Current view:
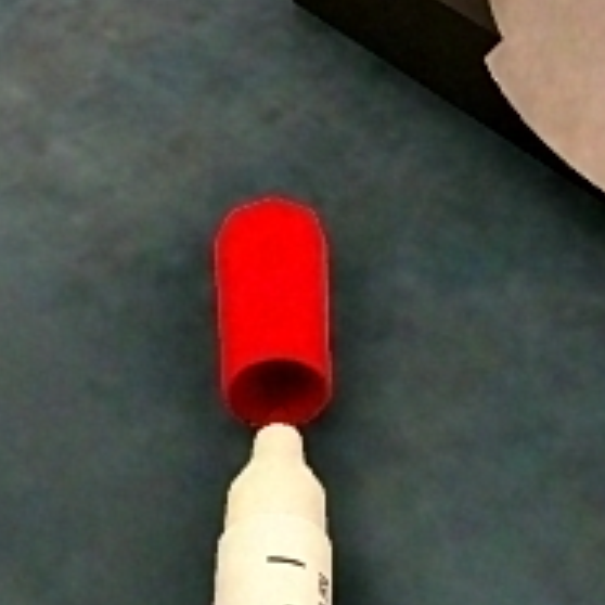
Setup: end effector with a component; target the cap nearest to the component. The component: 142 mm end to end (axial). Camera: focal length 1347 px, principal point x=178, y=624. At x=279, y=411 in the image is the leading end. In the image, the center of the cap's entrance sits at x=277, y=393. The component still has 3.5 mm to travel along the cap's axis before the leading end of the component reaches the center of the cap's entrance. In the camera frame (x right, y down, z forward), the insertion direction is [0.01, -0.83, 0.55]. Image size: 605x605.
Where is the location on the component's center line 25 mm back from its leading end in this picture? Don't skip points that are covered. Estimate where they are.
x=274, y=544
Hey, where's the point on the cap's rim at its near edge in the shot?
x=275, y=360
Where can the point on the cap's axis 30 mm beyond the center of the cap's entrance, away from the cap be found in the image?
x=284, y=565
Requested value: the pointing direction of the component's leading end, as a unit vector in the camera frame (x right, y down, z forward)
[0.07, -0.78, 0.62]
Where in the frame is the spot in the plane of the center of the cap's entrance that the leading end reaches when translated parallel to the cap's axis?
x=278, y=392
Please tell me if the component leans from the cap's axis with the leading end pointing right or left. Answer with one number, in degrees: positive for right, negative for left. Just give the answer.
3
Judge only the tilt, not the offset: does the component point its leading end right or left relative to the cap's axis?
right
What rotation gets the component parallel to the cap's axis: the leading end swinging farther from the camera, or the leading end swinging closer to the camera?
closer
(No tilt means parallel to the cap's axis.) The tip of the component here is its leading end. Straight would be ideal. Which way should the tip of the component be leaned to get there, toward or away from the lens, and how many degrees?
Toward the lens, 5°
